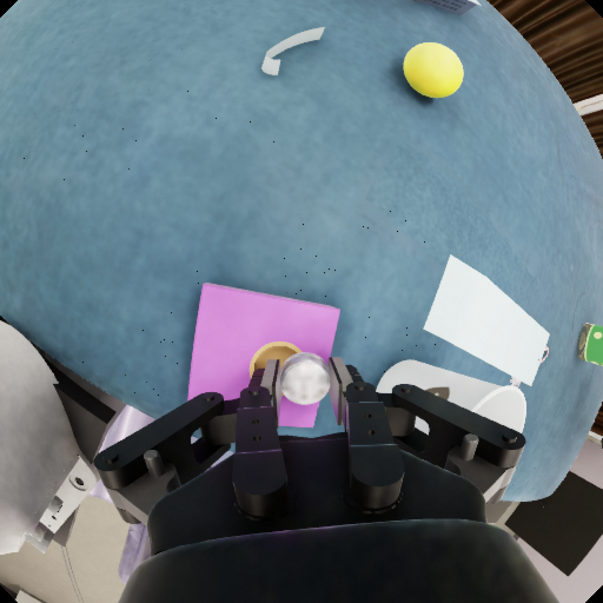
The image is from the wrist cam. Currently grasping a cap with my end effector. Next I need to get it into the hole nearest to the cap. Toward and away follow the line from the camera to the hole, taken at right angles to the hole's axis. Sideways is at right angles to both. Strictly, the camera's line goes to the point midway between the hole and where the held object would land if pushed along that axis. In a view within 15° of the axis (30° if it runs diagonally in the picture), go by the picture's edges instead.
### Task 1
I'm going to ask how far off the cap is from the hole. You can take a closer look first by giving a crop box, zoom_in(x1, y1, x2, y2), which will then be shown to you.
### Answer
zoom_in(180, 280, 360, 460)
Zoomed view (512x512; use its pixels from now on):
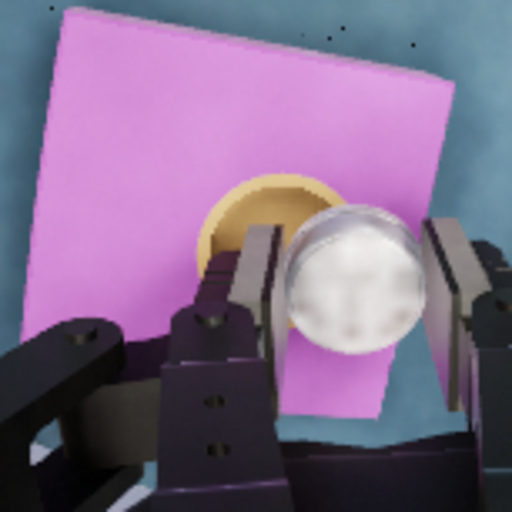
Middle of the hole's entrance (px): (280, 254)
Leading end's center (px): (353, 267)
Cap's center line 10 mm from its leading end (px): (355, 290)
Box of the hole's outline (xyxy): [209, 186, 349, 318]
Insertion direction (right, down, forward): [-0.23, -0.11, 0.97]
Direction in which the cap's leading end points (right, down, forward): [-0.03, -0.20, 0.98]
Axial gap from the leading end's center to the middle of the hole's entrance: 7.7 mm
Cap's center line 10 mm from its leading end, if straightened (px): (366, 285)
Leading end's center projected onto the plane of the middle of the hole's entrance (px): (344, 255)

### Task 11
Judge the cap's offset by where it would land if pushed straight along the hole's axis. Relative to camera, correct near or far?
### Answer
Near

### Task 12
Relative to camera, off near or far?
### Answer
Far

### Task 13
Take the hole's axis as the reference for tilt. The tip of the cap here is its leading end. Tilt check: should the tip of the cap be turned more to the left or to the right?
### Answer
left
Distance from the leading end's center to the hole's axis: 13.7 mm
